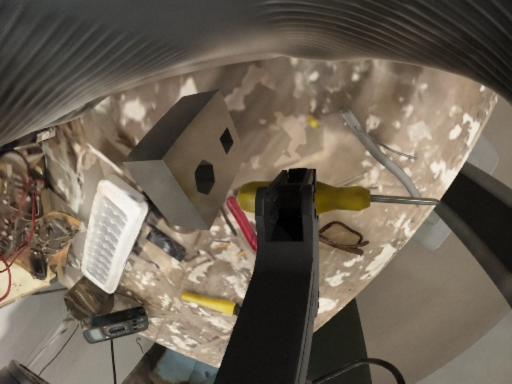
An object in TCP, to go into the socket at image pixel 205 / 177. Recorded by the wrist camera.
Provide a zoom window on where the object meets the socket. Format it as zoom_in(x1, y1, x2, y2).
zoom_in(130, 40, 380, 290)
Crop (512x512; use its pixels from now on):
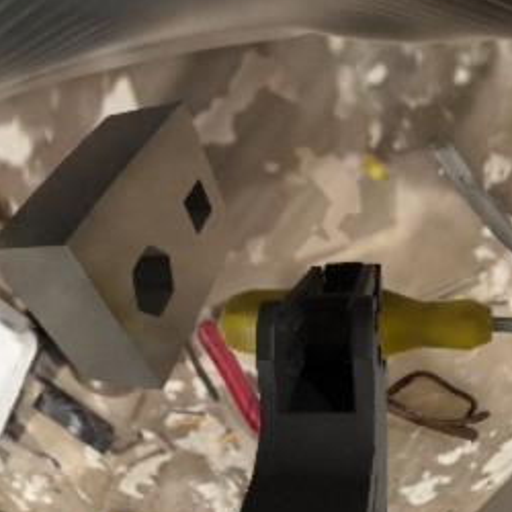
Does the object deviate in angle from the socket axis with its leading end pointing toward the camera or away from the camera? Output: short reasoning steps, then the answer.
If it were straight, the object would be seen about 63° from end-on
It's seen about 66° from end-on
Its tail end leans 66 - 63 = 3° away from the camera, so its leading end points toward the camera
Answer: toward
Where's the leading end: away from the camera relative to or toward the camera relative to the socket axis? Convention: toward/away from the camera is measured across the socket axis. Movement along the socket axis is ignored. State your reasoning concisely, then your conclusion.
Leading end at (225, 324), socket at (154, 281)
Gap along the axis ≈ 20.9 mm
Pushed straight in, it lands at (179, 321)
Its miss has a component of 27.1 px away from the camera
Scale that way ≈ 1.41 px/mm
Offset = 27.1 / 1.41 = 19.2 mm
Answer: away
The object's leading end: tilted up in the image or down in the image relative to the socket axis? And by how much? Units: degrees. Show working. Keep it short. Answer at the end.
Leading end at (225, 324)
50 mm back along its center line: (355, 325)
If it were straight, that would be at (354, 331)
The difference has a component of 6.1 px up in the image
At about 2.84 px/mm, that's 6.1 / 2.84 = 2.1 mm
Its tail end leans asin(2.1 / 50) = 2° that way, so its leading end points down in the image
Answer: 2° down
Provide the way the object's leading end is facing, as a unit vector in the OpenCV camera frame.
[-0.94, 0.00, 0.35]
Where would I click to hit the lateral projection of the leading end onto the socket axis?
(203, 282)
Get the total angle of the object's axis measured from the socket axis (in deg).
4
